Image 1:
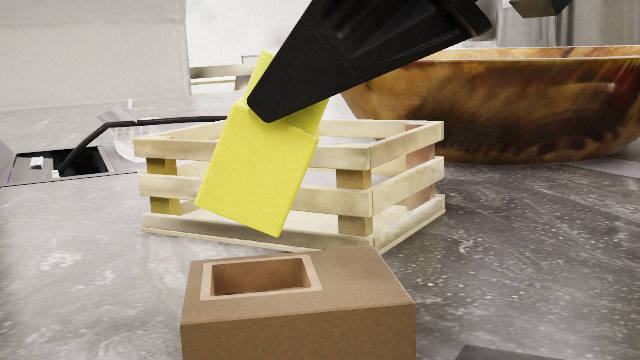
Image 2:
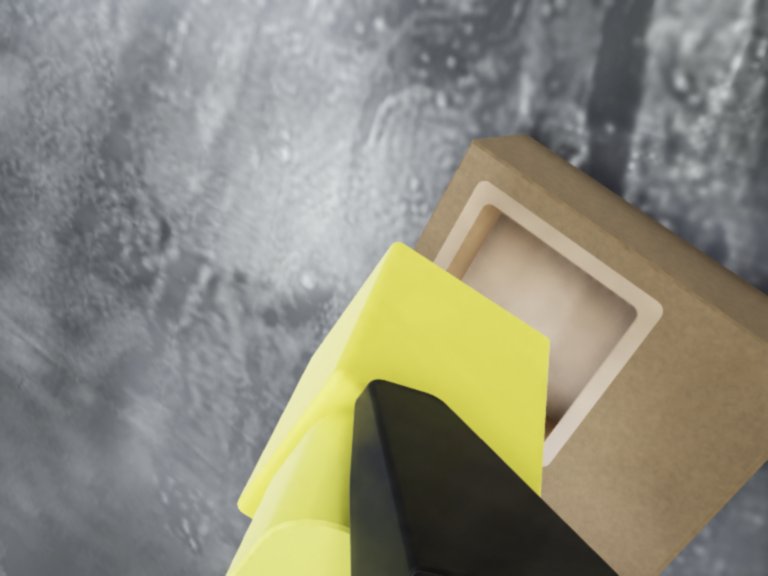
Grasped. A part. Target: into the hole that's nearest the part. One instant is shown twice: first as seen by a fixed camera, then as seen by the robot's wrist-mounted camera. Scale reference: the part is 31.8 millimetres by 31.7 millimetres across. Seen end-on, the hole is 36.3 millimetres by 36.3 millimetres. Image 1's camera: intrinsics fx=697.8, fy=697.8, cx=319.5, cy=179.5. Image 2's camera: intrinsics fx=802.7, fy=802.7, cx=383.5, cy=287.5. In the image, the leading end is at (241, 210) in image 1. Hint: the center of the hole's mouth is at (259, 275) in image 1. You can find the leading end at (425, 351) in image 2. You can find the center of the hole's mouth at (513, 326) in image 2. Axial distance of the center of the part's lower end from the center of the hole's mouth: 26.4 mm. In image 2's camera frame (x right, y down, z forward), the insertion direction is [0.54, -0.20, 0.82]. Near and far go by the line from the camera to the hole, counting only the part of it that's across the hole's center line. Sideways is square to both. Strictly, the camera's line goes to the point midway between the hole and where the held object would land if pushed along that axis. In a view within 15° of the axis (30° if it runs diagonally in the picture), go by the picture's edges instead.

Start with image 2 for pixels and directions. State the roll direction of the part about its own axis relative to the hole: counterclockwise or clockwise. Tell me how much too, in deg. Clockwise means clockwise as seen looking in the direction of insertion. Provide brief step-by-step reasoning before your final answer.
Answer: Across its leading end, its midline runs from (349, 303) to (499, 399)
Matched to the hole, that would run from (344, 311) to (505, 391)
So it's rolled about 7° clockwise
Final answer: clockwise, 7°

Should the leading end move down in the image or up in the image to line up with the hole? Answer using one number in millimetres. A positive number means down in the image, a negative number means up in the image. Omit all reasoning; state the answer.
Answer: 3.9

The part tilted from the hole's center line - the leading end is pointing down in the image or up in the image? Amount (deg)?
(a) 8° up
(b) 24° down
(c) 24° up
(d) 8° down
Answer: c

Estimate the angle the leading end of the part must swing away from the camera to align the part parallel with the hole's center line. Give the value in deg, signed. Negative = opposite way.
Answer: -7

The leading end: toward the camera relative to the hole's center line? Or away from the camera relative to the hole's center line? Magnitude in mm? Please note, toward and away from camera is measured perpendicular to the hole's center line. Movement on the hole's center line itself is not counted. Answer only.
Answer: away, 3.8 mm

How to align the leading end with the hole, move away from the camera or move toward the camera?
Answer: toward
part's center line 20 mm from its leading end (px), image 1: (260, 161)
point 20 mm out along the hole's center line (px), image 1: (255, 224)
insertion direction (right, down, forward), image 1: [0.04, 0.98, 0.20]
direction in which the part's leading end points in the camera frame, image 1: [-0.38, 0.90, 0.19]
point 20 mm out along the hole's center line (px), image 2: (468, 352)
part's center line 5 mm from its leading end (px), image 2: (420, 367)
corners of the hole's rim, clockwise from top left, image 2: (486, 200), (641, 311), (539, 448), (407, 338)
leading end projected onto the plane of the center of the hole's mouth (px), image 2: (489, 317)
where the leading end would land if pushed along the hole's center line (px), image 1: (245, 278)
